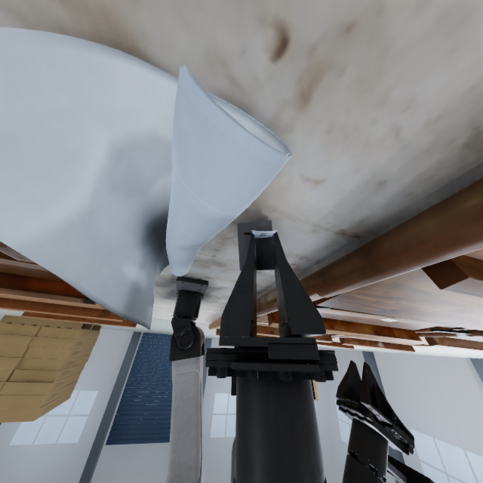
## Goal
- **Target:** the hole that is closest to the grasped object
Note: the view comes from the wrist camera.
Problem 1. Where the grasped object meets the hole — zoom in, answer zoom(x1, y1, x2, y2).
zoom(210, 190, 310, 290)
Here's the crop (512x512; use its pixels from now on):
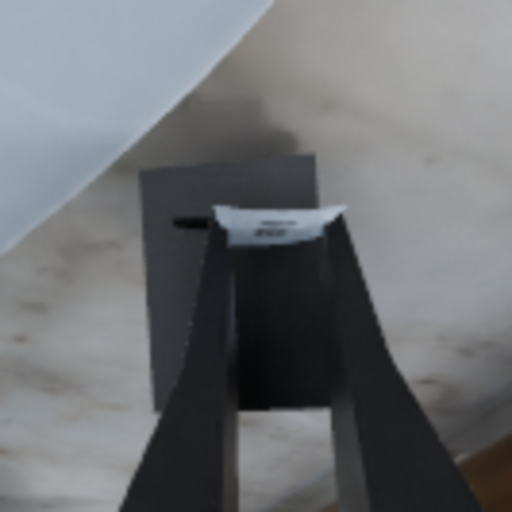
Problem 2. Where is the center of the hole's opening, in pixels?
[221, 222]
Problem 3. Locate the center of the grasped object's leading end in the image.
[273, 242]
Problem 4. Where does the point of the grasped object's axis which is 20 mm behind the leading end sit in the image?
[278, 227]
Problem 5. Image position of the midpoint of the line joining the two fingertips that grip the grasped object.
[280, 230]
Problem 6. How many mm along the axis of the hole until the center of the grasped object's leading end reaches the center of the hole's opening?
Can't tell exactly from nearly end-on: about 0 to 4 mm. A side view would settle it.
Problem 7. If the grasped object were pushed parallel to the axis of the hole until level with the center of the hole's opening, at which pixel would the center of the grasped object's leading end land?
[273, 242]
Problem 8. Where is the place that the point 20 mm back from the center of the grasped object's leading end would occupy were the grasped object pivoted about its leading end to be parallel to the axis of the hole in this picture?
[261, 238]
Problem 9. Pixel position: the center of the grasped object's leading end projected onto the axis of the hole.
[220, 222]
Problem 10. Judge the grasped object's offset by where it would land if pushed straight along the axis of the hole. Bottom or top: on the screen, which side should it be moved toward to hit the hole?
top
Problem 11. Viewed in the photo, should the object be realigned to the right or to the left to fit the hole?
Left
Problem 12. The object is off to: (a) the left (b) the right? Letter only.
b
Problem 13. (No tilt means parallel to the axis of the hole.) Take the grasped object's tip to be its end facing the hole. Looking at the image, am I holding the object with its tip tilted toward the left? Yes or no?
Yes
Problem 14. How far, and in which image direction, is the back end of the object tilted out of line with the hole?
7.9° to the right
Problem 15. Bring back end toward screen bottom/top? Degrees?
Toward screen bottom, 5.2°
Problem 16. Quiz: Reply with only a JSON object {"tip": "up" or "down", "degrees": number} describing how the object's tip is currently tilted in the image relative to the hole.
{"tip": "down", "degrees": 5.2}
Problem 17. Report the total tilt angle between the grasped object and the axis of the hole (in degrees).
9.5°
